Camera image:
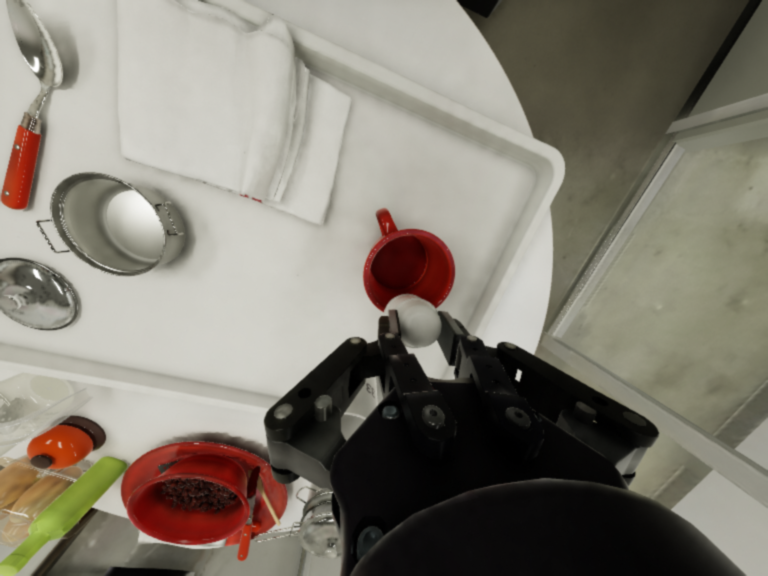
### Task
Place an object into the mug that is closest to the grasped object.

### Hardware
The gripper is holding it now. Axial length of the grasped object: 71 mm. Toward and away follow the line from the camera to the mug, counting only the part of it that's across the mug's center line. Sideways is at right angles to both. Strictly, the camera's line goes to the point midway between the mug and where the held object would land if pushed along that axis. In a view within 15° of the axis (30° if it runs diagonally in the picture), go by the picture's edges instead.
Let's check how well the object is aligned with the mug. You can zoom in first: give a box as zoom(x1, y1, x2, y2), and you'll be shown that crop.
zoom(250, 190, 490, 430)
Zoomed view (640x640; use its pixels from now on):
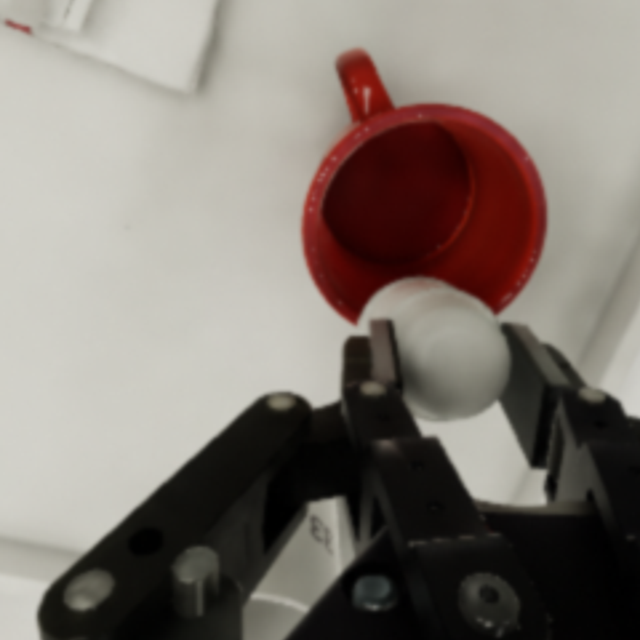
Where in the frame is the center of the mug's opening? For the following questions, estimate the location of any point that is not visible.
[427, 232]
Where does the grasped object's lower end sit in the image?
[418, 340]
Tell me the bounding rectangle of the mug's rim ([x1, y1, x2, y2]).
[315, 118, 537, 333]
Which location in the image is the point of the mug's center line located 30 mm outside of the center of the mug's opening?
[445, 256]
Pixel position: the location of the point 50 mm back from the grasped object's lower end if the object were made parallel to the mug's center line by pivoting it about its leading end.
[450, 416]
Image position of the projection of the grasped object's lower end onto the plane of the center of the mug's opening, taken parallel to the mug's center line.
[411, 322]
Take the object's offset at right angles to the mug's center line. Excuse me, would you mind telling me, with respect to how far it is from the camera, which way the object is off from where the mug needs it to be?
Too far from the camera
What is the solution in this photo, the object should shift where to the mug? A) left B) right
B
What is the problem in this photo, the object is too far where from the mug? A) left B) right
A
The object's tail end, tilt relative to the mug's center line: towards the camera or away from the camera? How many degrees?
towards, 19°
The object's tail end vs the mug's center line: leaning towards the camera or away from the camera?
towards
